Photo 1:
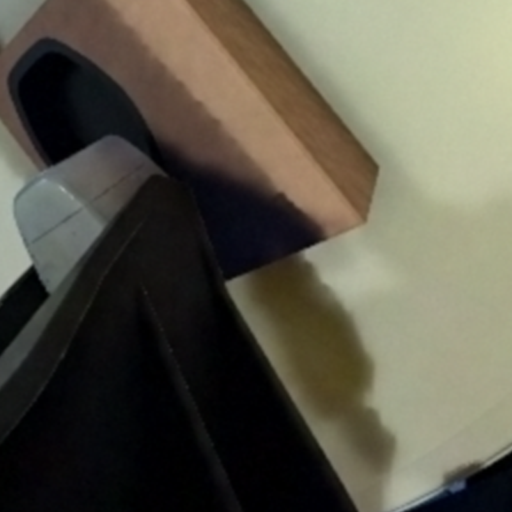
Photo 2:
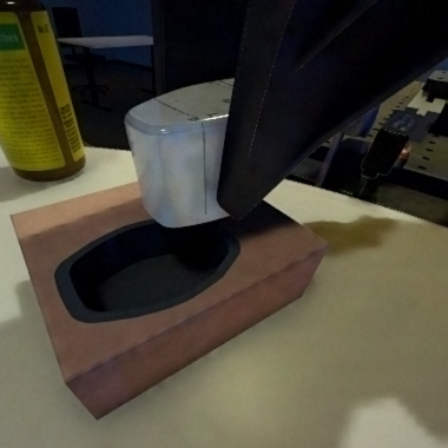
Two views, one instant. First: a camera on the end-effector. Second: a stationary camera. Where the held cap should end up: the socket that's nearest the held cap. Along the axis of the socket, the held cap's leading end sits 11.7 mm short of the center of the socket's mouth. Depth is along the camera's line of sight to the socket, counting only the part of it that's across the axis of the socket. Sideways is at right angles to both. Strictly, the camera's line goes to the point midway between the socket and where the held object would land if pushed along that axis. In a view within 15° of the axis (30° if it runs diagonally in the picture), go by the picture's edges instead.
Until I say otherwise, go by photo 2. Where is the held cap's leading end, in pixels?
(209,191)
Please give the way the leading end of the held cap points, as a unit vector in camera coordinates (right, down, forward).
[0.07, 0.64, 0.77]
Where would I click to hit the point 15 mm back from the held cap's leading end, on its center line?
(209,144)
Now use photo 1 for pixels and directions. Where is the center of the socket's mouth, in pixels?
(84,133)
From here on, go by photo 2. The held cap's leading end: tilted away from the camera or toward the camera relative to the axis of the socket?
Away
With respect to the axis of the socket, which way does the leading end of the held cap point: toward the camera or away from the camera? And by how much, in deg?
2 degrees away
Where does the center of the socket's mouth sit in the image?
(153,257)
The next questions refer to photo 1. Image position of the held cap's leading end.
(141,217)
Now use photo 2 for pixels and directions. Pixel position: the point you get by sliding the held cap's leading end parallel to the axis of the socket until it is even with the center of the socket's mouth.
(206,220)
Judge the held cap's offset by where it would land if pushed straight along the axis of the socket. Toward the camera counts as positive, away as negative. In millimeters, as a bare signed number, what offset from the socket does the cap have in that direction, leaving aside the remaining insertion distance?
-20.8
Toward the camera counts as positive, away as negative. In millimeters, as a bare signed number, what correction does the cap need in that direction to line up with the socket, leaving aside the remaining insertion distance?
20.8
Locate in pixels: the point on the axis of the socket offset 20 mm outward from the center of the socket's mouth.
(147,200)
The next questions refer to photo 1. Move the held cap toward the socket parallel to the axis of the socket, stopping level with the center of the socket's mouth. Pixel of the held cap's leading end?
(160,195)
